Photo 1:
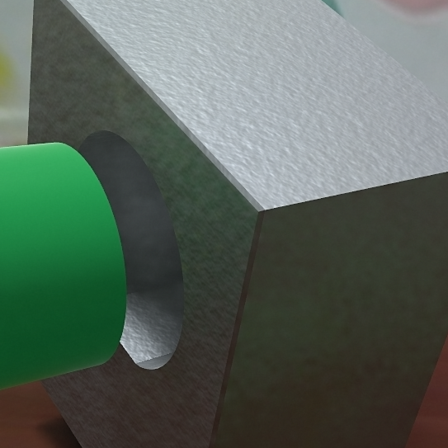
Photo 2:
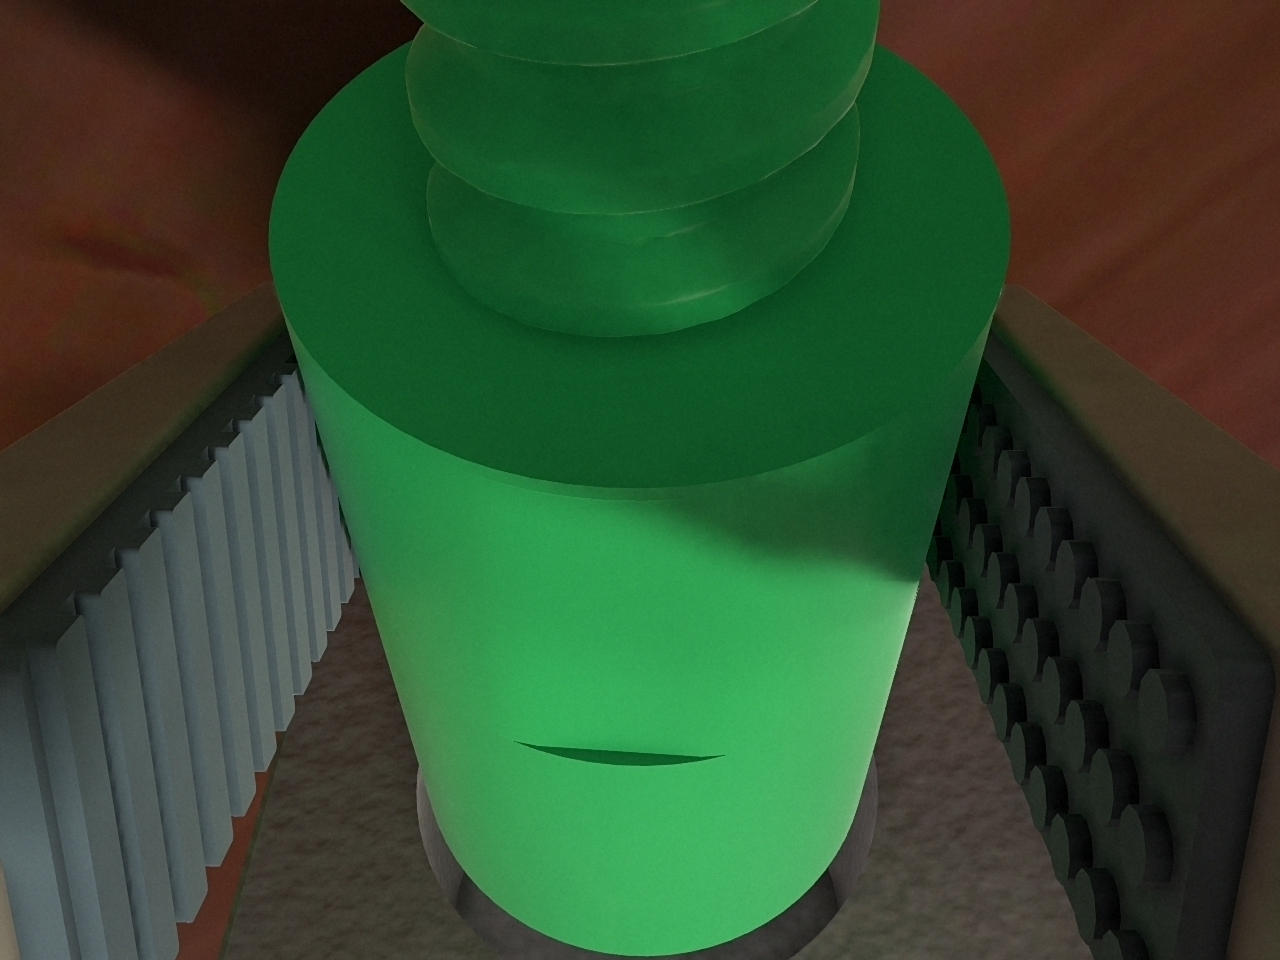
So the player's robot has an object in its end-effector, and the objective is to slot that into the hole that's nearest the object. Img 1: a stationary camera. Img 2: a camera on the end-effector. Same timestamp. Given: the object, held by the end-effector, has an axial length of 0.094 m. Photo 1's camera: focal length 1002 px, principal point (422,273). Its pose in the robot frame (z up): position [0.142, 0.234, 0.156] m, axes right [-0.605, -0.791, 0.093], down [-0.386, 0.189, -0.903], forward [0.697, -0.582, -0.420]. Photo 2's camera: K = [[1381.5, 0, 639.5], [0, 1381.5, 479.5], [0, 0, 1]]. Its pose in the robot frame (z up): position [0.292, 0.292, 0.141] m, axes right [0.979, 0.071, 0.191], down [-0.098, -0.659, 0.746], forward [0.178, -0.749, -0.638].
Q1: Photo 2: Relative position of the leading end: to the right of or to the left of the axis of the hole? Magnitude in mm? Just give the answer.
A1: 0 mm
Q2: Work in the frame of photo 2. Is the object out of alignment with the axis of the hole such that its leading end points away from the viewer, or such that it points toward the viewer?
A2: Away
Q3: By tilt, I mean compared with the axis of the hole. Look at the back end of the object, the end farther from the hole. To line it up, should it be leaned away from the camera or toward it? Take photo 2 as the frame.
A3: Away
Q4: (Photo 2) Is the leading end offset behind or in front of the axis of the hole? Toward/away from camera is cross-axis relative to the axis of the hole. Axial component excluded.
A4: In front
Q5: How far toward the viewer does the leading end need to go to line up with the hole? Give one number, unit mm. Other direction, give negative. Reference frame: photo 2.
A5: -2
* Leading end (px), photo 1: (72,255)
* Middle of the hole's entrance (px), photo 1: (122,252)
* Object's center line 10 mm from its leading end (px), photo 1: (18,264)
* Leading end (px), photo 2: (644,736)
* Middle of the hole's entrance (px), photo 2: (647,771)
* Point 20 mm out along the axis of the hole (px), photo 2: (647,664)
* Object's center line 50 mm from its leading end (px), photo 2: (640,392)
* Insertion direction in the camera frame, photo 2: [0.00, 0.65, 0.76]
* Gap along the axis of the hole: 10 mm
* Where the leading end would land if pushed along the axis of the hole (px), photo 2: (644,788)
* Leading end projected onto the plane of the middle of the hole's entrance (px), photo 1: (123,244)
